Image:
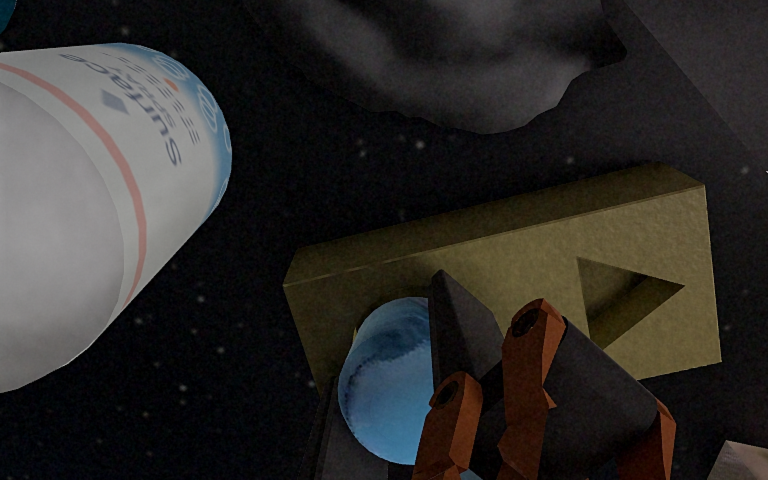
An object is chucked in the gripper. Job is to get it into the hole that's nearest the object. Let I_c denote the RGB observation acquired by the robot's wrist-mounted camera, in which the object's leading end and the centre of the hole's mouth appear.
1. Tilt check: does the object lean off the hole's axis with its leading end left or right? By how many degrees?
7 degrees right

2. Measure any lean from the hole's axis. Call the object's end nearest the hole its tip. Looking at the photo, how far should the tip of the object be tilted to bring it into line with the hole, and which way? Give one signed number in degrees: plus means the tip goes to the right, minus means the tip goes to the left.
-7°

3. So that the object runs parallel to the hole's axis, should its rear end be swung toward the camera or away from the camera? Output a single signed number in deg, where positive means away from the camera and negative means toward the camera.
6

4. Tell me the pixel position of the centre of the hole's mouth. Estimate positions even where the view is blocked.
(417, 345)

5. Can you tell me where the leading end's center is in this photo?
(416, 357)

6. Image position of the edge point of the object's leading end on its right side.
(481, 356)

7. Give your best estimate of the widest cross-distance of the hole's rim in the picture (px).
130

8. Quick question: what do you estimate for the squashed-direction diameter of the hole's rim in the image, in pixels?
115

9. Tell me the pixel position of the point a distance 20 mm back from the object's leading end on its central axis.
(410, 388)

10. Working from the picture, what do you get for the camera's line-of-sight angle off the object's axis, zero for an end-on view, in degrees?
25

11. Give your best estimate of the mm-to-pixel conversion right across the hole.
3.2

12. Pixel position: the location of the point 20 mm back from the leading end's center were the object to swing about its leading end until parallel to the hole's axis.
(419, 395)

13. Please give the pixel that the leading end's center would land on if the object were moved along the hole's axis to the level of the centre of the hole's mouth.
(415, 345)
